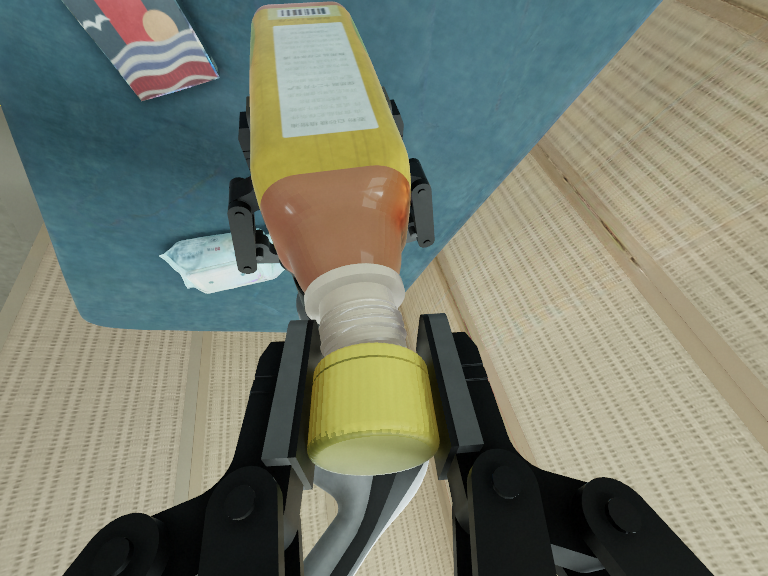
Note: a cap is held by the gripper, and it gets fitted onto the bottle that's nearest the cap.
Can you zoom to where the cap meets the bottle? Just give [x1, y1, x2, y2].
[250, 260, 490, 500]
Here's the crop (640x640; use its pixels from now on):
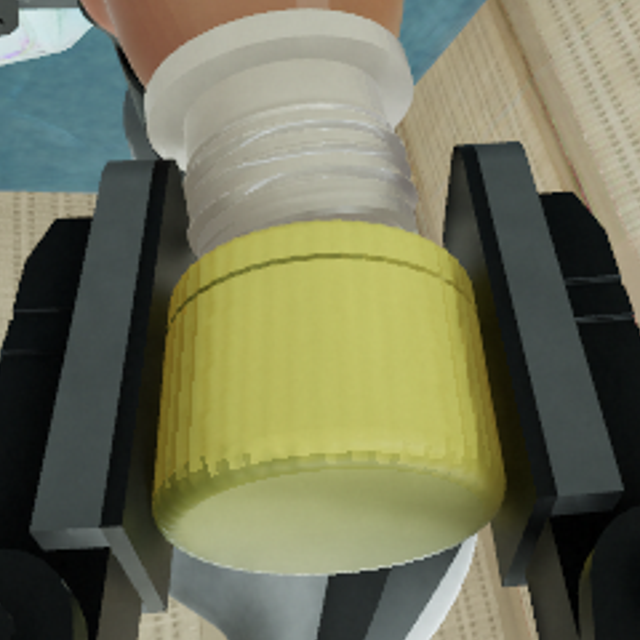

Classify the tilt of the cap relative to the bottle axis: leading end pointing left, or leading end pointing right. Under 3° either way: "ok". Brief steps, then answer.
Leading end at (322, 303)
20 mm back along its center line: (331, 509)
If it were straight, that would be at (365, 515)
The difference has a component of 31.3 px left
At about 11.34 px/mm, that's 31.3 / 11.34 = 2.8 mm
Its tail end leans asin(2.8 / 20) = 8° that way, so its leading end points right
Final answer: Right

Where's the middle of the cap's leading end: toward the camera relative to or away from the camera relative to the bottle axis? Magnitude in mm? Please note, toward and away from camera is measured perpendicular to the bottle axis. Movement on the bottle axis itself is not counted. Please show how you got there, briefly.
Leading end at (322, 303), bottle at (311, 256)
Gap along the axis ≈ 7.5 mm
Pushed straight on, it lands at (309, 236)
Its miss has a component of 19.9 px toward the camera
Scale that way ≈ 3.42 px/mm
Offset = 19.9 / 3.42 = 5.8 mm
Final answer: Toward, 5.8 mm

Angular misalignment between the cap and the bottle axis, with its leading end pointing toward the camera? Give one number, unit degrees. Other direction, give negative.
-12

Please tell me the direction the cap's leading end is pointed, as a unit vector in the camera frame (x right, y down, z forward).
[-0.07, -0.71, 0.70]

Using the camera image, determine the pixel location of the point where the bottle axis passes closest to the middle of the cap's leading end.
(324, 321)
